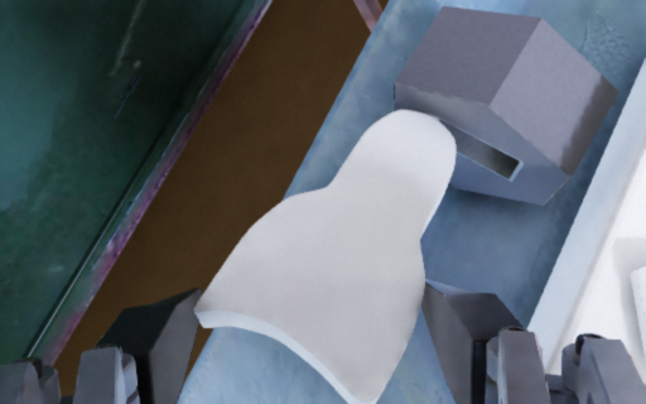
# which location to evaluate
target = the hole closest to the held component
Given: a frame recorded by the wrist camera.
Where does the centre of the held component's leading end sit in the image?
(427, 129)
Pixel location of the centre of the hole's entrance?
(471, 148)
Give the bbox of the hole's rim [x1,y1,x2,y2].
[428, 115, 520, 179]
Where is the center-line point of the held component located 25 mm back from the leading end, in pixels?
(388, 190)
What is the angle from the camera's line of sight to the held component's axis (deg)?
59
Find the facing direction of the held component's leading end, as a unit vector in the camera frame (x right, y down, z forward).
[0.53, -0.77, 0.35]
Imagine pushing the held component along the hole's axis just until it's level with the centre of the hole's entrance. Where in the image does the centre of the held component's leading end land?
(432, 122)
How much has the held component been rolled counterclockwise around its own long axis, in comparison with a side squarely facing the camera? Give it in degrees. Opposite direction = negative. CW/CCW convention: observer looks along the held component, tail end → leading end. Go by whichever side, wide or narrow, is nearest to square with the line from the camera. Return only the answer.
9
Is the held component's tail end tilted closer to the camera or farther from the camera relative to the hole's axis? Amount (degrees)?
11 deg closer
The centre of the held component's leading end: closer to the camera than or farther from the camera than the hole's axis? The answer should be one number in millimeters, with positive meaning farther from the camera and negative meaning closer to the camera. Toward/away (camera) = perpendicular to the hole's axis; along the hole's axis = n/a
-2.3
